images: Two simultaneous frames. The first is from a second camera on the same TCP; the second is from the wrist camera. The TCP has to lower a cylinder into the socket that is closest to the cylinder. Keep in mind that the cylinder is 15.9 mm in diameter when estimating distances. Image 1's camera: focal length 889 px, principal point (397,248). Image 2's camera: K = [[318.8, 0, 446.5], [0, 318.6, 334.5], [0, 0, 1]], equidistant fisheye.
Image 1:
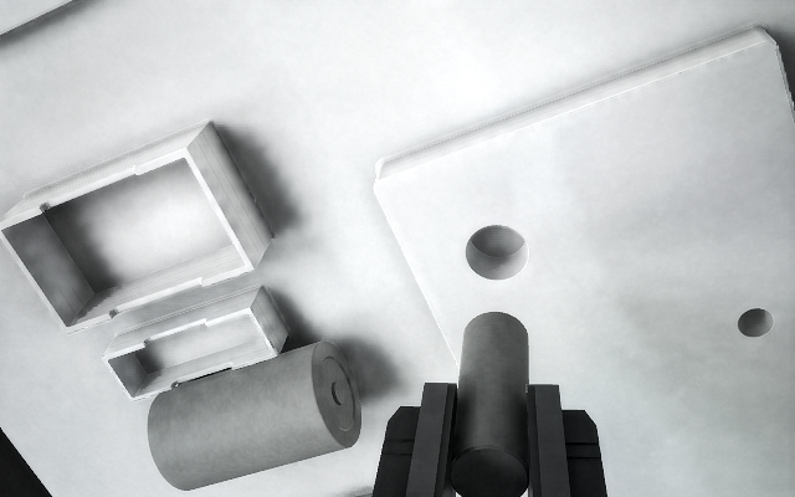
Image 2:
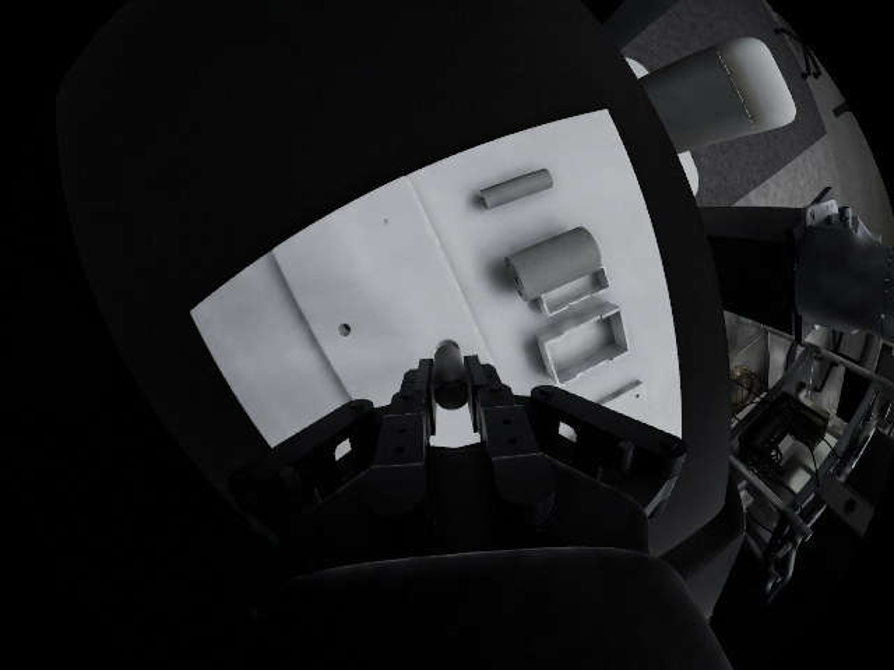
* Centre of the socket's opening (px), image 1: (496,253)
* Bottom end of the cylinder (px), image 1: (495,338)
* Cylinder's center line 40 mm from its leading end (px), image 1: (490,446)
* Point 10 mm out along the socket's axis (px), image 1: (495,271)
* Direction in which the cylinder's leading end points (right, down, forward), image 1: [0.12, -0.47, 0.87]
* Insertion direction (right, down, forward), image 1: [0.12, -0.46, 0.88]
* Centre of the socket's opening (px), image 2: (447,351)
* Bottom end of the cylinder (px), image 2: (447,357)
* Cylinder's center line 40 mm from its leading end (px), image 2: (451,386)
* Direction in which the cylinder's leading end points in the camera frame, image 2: [-0.04, -0.28, 0.96]
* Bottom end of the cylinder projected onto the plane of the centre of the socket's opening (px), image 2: (446,341)
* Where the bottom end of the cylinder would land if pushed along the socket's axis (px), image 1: (498,277)

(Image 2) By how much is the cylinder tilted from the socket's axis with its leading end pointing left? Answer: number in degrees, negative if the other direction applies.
+0.1

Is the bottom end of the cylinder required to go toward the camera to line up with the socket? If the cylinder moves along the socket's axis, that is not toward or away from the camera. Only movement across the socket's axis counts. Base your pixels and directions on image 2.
No

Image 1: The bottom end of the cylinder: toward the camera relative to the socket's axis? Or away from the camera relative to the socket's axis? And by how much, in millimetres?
Away, 7 mm

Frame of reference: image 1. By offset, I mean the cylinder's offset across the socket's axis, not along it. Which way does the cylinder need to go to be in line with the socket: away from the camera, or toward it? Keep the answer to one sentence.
It needs to go toward the camera.
